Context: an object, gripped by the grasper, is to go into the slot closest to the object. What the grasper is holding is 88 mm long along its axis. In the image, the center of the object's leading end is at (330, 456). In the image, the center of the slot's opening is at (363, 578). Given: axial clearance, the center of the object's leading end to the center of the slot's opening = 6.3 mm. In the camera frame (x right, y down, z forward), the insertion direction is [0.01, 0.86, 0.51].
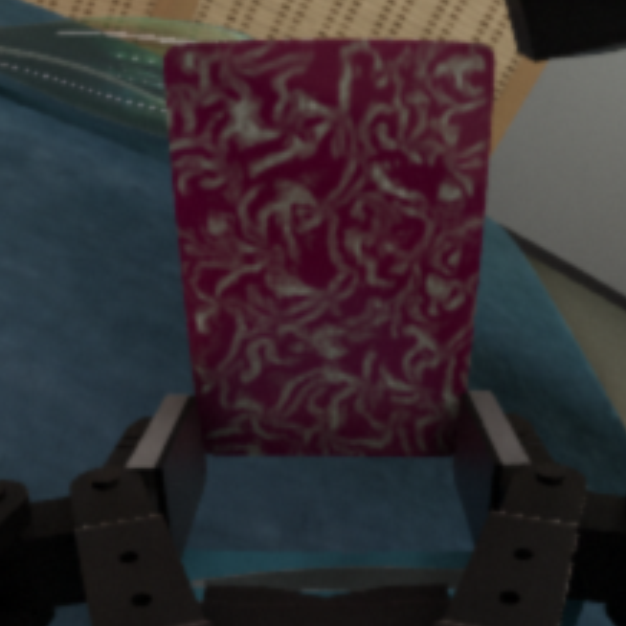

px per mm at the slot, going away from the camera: 3.8
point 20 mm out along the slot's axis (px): (367, 504)
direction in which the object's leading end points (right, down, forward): [0.01, 0.86, 0.50]
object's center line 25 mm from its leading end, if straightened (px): (330, 360)
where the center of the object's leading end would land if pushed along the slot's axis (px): (330, 478)
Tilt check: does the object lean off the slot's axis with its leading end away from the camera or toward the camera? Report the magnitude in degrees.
0°
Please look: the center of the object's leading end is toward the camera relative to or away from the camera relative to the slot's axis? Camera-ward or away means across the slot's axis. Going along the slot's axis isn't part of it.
away
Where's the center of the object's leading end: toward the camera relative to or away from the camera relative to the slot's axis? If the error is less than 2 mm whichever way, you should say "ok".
away
